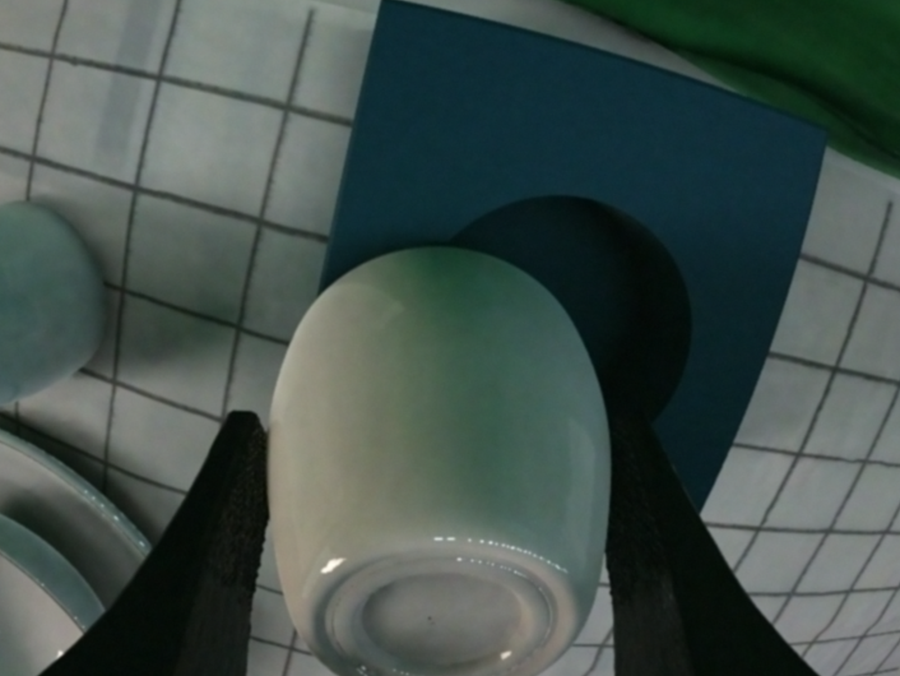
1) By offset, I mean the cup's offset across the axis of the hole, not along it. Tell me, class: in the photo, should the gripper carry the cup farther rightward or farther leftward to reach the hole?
It should carry it farther rightward.

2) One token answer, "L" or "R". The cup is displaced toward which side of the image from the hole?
L

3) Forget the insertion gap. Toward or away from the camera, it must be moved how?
Toward the camera

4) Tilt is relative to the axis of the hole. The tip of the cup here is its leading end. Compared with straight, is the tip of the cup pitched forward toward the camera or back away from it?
The tip is pitched forward toward the camera.
